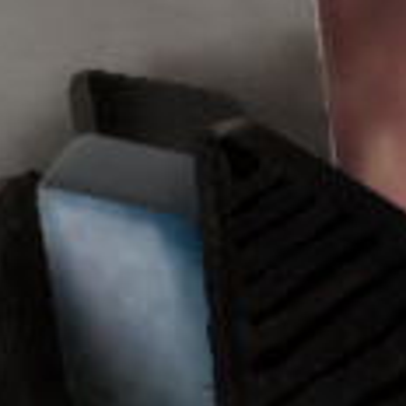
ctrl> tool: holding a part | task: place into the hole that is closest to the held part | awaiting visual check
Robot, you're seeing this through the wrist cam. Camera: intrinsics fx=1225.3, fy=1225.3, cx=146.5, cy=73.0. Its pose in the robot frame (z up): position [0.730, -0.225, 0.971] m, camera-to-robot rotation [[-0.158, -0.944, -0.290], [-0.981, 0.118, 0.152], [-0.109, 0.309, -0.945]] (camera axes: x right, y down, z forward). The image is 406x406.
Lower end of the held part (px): (165, 243)
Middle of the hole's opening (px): (176, 191)
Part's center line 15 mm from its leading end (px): (137, 314)
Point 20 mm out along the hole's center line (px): (154, 296)
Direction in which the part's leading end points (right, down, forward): [0.15, -0.20, 0.97]
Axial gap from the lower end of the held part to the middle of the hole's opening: 10.9 mm
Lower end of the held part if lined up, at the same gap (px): (165, 243)
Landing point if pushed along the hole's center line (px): (176, 191)
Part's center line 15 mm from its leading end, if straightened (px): (145, 335)
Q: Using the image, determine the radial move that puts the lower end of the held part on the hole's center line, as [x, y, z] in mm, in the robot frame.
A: [0.0, 0.0, 0.0]
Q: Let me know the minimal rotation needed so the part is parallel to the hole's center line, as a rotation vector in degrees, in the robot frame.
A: [1, -7, 0]
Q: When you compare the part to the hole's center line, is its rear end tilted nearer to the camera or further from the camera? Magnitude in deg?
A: Nearer, 6°
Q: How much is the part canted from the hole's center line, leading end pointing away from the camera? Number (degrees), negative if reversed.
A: +6
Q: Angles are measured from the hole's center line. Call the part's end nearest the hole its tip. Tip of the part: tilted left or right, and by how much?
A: Right by 3°
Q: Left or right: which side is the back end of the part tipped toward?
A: Left
